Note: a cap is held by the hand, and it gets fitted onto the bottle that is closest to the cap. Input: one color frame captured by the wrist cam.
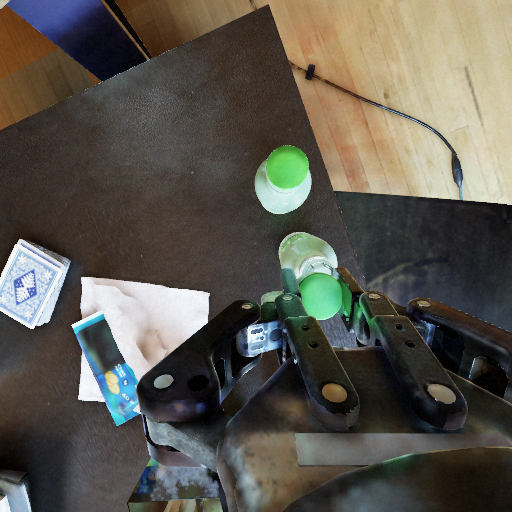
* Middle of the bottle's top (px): (323, 280)
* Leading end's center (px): (313, 293)
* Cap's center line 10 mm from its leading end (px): (316, 294)
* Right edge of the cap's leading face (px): (334, 293)
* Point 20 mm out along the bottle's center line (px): (329, 288)
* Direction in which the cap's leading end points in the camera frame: [0.01, 0.04, 1.00]
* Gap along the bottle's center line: 10 mm
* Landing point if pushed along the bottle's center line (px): (310, 289)
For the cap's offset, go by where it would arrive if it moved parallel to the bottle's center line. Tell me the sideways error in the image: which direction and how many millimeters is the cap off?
Left, 7 mm
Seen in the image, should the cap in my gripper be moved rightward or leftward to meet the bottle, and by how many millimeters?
Rightward, 7 mm
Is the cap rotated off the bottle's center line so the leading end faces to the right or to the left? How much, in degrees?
3 deg left
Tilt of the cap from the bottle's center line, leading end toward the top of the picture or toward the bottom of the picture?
Down
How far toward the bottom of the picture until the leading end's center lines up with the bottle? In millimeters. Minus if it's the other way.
-5
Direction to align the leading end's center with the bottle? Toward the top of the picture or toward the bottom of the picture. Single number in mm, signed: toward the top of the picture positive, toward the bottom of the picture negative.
5
